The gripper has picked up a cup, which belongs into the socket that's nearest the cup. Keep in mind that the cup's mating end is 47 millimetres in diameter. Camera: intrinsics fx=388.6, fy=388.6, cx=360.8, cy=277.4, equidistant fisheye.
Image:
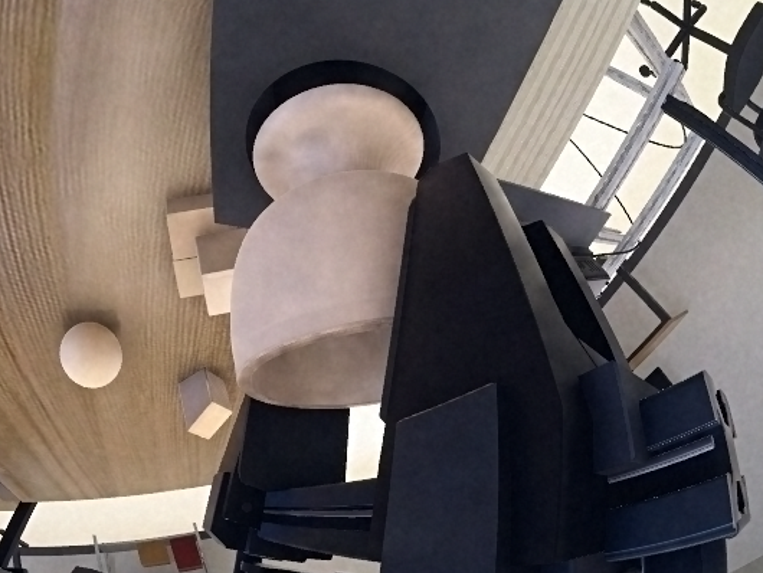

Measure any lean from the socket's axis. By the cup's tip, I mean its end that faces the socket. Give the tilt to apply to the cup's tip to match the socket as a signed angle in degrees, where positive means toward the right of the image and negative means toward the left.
+11°

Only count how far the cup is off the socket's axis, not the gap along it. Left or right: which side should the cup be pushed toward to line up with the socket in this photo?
right

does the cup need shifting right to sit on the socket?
yes

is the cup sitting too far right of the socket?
no

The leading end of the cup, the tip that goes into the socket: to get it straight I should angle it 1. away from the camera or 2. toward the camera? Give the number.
1

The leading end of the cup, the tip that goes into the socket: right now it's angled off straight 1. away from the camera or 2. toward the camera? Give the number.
2

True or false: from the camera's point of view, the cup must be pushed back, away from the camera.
True
